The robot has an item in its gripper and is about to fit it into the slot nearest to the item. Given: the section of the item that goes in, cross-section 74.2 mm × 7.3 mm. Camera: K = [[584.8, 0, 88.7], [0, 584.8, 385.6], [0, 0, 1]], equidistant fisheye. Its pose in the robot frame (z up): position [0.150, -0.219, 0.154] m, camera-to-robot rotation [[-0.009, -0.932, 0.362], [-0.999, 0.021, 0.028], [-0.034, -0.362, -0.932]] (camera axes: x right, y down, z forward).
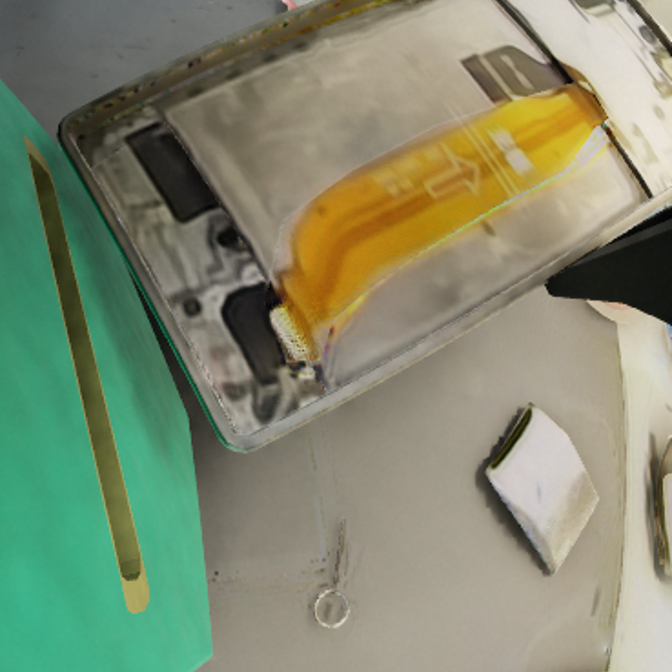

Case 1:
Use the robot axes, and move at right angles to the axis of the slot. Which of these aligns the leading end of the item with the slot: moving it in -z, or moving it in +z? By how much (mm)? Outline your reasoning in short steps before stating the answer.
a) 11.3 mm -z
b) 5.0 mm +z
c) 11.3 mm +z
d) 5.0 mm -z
Move down in the image ≈ 5.7 mm, along [-0.81, -0.37, -0.45]
Move away from the camera ≈ -17.3 mm, along [0.55, -0.25, -0.80]
z: 5.7 × -0.45 + -17.3 × -0.8 = 11.3 mm
So: c

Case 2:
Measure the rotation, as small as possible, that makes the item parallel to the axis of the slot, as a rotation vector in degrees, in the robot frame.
[-7, -6, -10]

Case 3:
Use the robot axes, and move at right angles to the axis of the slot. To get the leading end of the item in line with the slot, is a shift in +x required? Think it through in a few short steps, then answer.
Move down in the image ≈ 5.7 mm, along [-0.81, -0.37, -0.45]
Move away from the camera ≈ -17.3 mm, along [0.55, -0.25, -0.80]
x: 5.7 × -0.81 + -17.3 × 0.55 = -14.1 mm
So: no

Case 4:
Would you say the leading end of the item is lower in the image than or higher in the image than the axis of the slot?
higher

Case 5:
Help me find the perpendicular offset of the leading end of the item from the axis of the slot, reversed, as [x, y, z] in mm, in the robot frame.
[-14.2, 2.2, 11.2]

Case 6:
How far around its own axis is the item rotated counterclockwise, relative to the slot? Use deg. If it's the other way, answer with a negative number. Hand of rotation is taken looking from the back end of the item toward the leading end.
13

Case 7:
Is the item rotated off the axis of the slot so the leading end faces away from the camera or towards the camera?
towards

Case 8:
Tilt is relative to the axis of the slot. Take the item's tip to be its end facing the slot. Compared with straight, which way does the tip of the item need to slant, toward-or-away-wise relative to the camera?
Away from the camera

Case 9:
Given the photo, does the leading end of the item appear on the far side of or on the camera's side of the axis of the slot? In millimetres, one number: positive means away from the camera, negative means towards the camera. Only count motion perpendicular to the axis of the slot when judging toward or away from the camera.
17.3

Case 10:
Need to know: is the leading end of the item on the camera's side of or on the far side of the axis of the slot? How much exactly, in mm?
17.3 mm to the far side

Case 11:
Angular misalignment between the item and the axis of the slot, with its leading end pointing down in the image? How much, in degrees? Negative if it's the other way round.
5

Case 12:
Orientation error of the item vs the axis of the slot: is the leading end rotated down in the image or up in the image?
down

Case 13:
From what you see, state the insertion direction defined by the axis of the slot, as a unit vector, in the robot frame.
[-0.18, 0.90, -0.40]

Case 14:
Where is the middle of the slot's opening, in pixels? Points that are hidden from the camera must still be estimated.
(79, 337)

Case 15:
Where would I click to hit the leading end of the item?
(132, 278)

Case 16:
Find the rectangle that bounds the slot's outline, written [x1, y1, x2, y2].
[31, 154, 138, 576]

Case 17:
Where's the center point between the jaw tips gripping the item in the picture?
(467, 119)

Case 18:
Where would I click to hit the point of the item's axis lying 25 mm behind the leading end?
(252, 216)

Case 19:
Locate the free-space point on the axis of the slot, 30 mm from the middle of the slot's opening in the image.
(260, 265)

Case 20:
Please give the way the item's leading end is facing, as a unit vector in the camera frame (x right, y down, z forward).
[-0.88, 0.46, 0.15]

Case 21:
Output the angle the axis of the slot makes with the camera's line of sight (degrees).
71

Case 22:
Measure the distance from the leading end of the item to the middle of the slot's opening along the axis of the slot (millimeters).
7.9

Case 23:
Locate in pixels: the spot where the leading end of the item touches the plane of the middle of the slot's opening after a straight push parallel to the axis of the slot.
(94, 294)

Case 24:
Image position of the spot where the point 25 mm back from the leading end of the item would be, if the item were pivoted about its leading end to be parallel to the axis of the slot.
(261, 225)
